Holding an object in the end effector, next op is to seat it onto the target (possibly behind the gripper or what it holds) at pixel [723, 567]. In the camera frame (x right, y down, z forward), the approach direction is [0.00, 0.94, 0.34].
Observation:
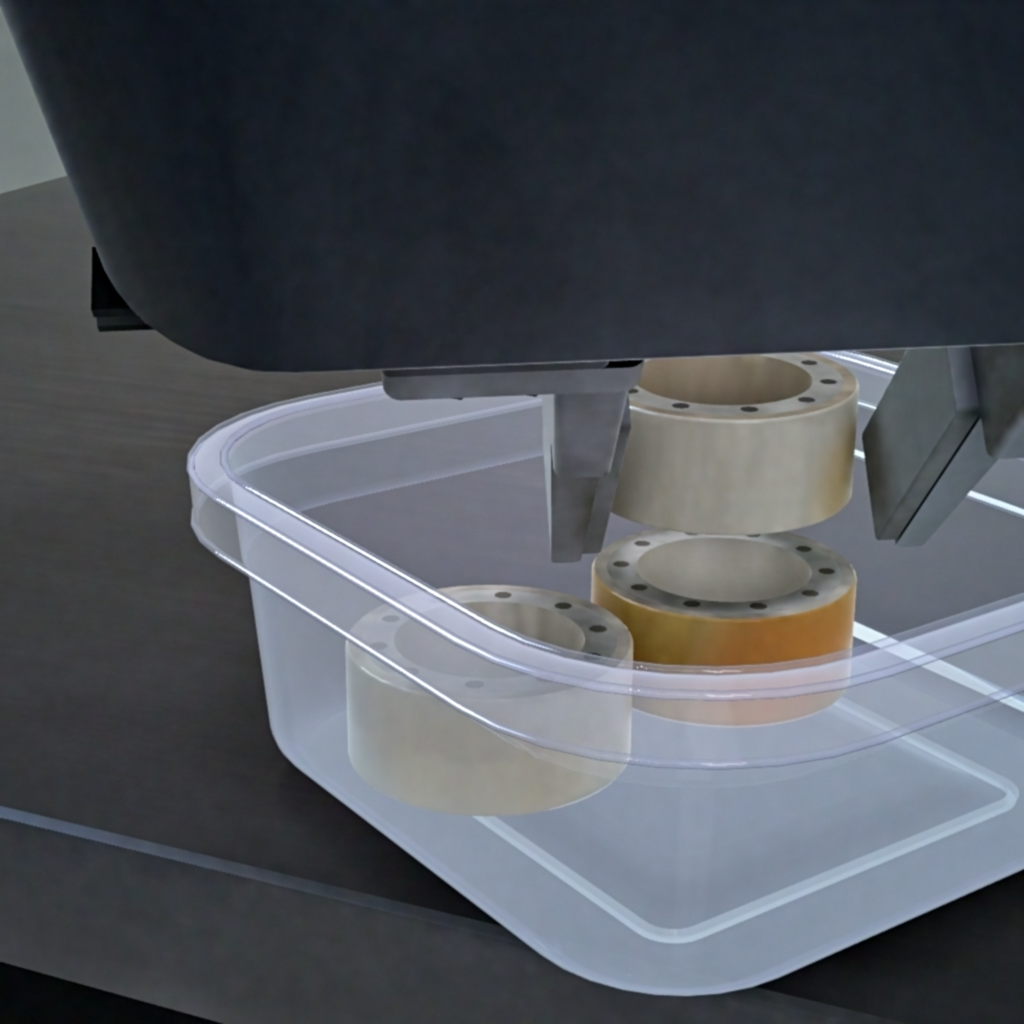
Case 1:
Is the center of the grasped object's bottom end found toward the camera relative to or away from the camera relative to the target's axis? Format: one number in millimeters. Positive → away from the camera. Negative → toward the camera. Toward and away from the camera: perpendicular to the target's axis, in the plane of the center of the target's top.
1
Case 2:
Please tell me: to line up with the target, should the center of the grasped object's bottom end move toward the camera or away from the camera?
Toward
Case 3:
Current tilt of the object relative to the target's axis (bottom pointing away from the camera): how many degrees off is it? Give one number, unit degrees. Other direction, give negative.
1
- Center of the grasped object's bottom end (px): (717, 487)
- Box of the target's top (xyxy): [591, 522, 857, 619]
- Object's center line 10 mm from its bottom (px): (719, 425)
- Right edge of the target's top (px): (857, 573)
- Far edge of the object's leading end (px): (719, 443)
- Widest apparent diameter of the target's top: 266 px
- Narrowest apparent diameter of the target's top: 96 px
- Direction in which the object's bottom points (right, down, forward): [0.00, 0.93, 0.36]
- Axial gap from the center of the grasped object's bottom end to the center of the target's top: 13 mm
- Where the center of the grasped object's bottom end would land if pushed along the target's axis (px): (713, 564)
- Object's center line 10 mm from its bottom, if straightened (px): (719, 425)
